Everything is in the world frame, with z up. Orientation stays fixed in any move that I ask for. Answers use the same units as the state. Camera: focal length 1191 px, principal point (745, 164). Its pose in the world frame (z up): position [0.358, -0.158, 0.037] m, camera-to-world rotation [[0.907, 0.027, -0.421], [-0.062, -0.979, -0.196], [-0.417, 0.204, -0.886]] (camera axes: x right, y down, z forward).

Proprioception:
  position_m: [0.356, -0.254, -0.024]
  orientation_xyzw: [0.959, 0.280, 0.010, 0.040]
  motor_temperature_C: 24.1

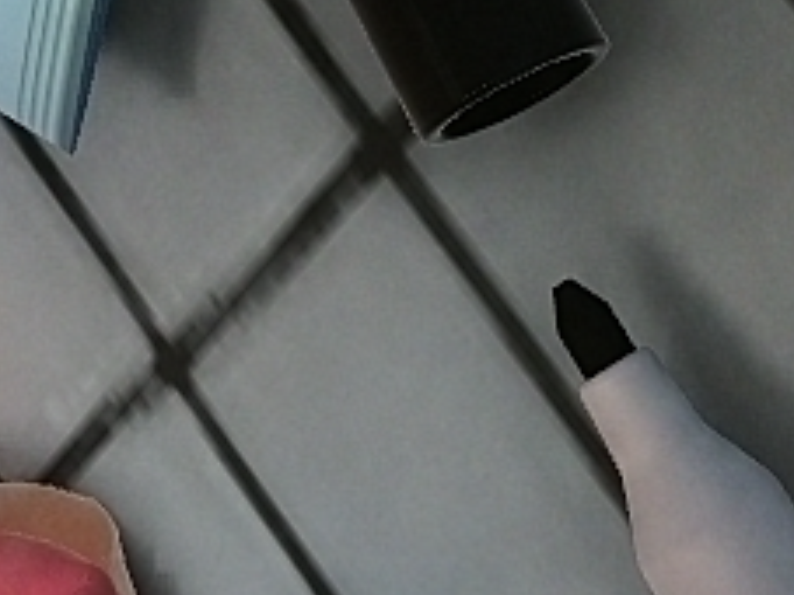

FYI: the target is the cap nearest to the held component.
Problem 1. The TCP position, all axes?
[0.356, -0.254, -0.024]
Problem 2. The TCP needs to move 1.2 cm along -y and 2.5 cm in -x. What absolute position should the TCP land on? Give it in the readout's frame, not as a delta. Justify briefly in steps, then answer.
Now at [0.356, -0.254, -0.024]
Move by [-0.025, -0.012, 0.000]
x: 0.356 - 0.025 = 0.331
y: -0.254 - 0.012 = -0.266
z: -0.024 + 0.000 = -0.024
Final answer: [0.331, -0.266, -0.024]
